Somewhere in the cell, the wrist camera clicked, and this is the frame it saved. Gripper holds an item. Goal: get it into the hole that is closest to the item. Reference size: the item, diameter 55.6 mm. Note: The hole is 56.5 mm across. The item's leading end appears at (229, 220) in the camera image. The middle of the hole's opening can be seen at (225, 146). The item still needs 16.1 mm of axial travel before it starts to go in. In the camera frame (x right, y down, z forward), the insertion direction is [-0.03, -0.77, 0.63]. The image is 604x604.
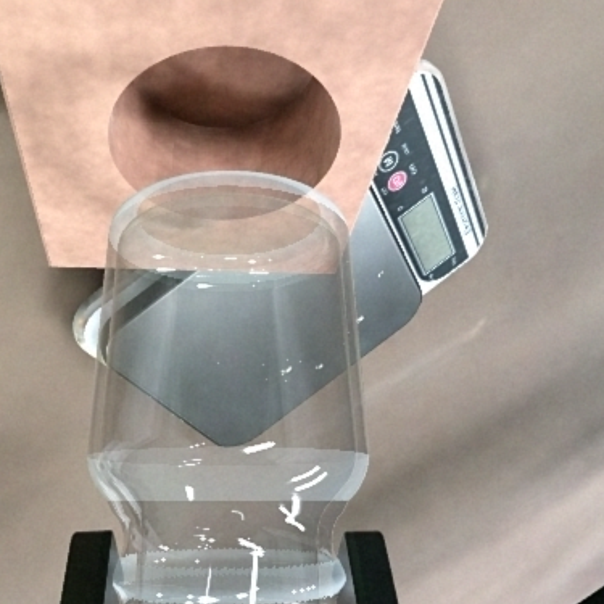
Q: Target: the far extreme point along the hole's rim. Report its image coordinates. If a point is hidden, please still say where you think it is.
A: (227, 220)
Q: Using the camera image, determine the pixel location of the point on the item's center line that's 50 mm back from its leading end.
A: (228, 442)
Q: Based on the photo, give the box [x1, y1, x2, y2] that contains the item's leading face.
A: [120, 165, 337, 260]
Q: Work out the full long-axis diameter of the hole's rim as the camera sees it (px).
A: 233 px
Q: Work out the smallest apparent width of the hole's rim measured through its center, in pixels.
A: 173 px
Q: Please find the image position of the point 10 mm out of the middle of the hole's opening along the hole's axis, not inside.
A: (226, 175)
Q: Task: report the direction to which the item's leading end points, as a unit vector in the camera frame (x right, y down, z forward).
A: [0.00, -0.90, 0.43]
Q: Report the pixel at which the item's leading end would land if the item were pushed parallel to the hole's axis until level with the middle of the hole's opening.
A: (227, 172)
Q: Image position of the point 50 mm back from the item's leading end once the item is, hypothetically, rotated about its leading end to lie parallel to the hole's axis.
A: (236, 428)
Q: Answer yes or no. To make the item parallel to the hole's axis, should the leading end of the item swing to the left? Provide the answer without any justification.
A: yes
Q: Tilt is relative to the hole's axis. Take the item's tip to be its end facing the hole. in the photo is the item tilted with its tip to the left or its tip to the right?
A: right
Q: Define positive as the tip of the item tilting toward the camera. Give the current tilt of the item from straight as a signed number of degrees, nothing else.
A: 14
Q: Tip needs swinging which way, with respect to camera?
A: Away from the camera.
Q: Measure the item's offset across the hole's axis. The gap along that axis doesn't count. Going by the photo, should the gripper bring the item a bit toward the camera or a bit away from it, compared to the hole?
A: A bit toward the camera, 9.1 mm.
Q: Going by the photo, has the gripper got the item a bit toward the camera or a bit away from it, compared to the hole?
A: A bit away from the camera, 9.1 mm.
